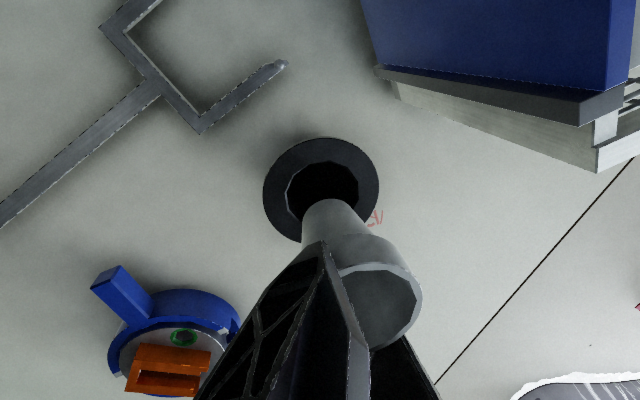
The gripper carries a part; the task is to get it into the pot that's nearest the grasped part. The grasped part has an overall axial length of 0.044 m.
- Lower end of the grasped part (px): (328,221)
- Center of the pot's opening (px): (322,196)
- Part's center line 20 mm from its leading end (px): (340,254)
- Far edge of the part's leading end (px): (336,241)
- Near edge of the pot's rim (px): (310,164)
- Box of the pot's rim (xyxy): [286, 162, 357, 227]
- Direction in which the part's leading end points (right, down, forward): [-0.16, -0.47, 0.87]
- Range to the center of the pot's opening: 12.7 cm
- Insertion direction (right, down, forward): [-0.17, -0.44, 0.88]
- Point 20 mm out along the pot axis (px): (332,220)
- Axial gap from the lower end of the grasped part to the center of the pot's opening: 16.3 mm
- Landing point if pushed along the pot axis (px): (321,202)
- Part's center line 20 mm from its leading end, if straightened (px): (341,253)
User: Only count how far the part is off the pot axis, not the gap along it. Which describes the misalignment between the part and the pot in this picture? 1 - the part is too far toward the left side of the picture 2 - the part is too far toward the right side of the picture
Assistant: 1
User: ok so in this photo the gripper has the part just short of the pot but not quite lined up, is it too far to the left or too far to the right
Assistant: too far to the left
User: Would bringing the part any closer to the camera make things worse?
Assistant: No
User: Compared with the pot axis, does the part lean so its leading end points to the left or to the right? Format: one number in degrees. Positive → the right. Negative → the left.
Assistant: 1
